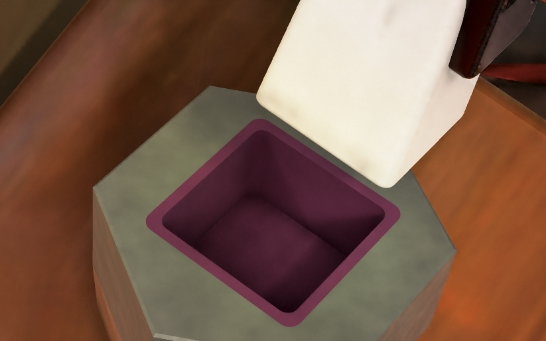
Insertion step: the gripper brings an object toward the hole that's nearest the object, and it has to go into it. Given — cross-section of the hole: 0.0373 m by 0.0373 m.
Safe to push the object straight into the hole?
No. Swing the object's rear end 8.3° left and 7.4° towards the camera, pivoting on its leading end. Roll it 2.4° clockwise, as seen from its rear end. Move the object 13.5 mm left and 13.6 mm towards the camera. Then slide it straight in.

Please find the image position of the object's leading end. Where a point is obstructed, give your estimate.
(360,108)

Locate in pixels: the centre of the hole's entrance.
(274,217)

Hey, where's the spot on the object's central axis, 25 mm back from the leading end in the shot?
(398,21)

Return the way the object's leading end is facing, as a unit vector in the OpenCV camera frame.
[-0.24, 0.65, 0.72]

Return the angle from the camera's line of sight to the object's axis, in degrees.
49.9°

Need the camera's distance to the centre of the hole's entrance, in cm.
31.8 cm

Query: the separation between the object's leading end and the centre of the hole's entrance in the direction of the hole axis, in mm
26.0 mm

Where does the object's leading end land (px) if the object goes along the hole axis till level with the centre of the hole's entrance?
(342,182)

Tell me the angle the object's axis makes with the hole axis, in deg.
11.1°
